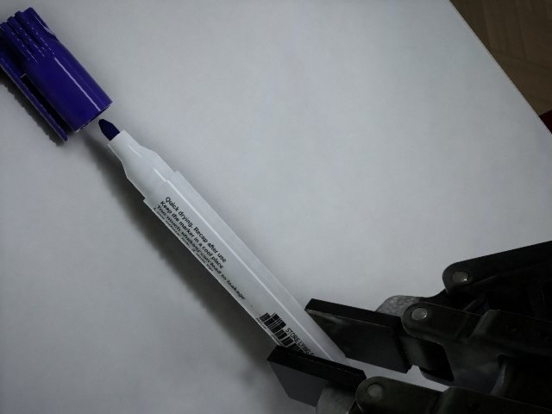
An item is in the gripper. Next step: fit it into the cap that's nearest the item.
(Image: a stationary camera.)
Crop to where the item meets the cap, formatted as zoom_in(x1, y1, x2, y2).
zoom_in(60, 60, 180, 180)
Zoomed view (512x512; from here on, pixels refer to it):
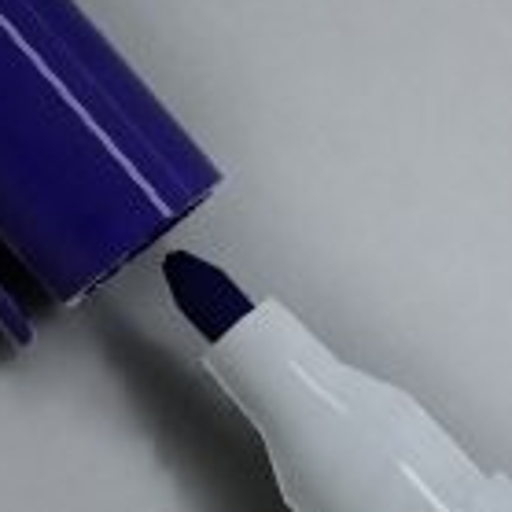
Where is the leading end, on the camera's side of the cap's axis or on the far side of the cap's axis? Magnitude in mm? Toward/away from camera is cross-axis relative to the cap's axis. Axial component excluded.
Unclear from this view: somewhere between 25.0 mm to the camera's side and 3.0 mm to the far side. A closer look or another angle would help.
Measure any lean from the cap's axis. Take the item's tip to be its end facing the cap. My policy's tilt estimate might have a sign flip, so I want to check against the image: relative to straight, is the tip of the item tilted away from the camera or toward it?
The tip is tilted away from the camera.
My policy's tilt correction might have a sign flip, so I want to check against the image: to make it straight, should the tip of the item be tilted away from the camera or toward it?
The tip should be tilted toward the camera.
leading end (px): (167, 253)
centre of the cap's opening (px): (146, 244)
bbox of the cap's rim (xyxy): [77, 190, 214, 299]
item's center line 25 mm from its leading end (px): (395, 500)
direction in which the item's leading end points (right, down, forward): [-0.66, -0.74, -0.17]
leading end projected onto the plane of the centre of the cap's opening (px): (153, 237)
